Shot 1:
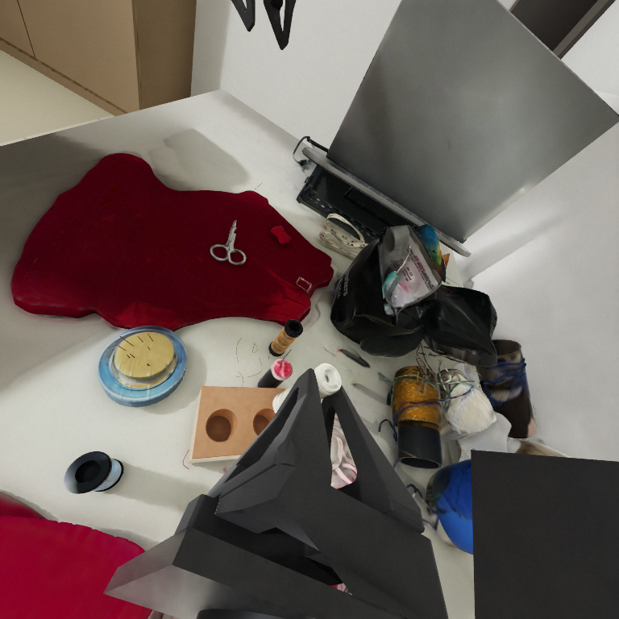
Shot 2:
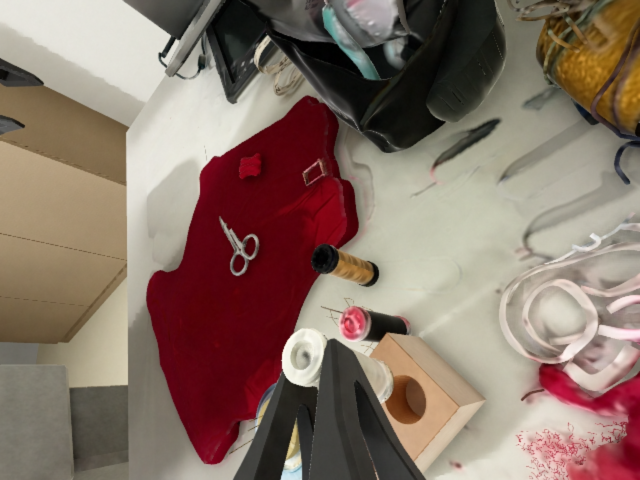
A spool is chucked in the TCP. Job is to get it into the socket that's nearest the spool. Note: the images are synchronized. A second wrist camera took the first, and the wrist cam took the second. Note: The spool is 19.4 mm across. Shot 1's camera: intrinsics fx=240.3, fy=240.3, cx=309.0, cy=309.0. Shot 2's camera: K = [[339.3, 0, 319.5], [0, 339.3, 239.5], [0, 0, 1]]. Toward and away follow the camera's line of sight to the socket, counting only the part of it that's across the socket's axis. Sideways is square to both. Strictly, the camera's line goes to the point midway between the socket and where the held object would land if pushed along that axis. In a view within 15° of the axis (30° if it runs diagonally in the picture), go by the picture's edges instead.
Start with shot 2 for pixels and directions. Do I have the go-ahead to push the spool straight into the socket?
Not yet. Tilt the spool's back end 10° down in the image and 6° away from the camera, pivoting on its leading end. Move the spool 9 mm down in the image. Then slide it straight in.
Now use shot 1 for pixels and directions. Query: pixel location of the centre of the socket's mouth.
(266, 423)
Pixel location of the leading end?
(283, 406)
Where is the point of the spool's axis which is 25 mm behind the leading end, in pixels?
(301, 394)
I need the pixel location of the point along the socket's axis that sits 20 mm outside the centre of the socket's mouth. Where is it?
(274, 418)
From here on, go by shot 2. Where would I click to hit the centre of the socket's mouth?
(404, 398)
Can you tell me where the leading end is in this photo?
(375, 381)
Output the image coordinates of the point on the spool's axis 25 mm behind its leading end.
(348, 371)
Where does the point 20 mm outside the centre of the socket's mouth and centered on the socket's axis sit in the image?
(385, 402)
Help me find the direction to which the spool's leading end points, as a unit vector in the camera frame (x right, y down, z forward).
[0.56, 0.46, 0.69]
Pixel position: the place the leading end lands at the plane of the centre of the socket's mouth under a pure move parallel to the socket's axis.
(400, 379)
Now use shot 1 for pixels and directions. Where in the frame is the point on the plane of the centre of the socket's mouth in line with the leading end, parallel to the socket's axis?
(272, 413)
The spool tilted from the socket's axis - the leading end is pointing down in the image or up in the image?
down
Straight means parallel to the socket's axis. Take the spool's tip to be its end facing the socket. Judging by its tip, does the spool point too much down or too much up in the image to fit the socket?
down
